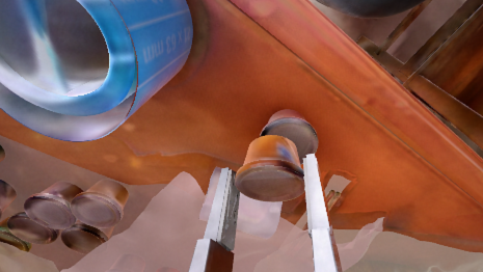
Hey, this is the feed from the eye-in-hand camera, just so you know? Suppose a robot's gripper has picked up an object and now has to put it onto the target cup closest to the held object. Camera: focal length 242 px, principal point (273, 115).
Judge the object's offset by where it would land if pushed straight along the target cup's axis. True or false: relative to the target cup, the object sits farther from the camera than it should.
False
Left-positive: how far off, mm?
10.4 mm
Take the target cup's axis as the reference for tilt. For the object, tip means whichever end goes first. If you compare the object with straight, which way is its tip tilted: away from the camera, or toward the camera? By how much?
Toward the camera, 17 degrees
